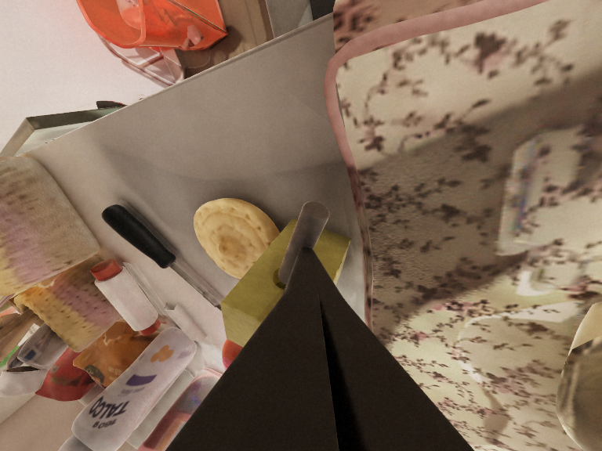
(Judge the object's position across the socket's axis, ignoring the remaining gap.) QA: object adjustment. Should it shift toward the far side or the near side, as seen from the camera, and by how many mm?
Far side, 1.7 mm
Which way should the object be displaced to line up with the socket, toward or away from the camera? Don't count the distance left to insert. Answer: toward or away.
away
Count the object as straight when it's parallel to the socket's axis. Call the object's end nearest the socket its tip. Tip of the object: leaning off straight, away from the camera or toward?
Away
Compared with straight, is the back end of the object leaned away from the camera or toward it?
Toward the camera
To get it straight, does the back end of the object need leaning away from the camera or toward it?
Away from the camera
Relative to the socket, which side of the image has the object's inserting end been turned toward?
Left
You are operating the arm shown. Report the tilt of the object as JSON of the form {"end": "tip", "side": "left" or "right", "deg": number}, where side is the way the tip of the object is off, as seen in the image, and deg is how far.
{"end": "tip", "side": "left", "deg": 10}
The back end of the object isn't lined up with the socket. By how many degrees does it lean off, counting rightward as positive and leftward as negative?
+10°
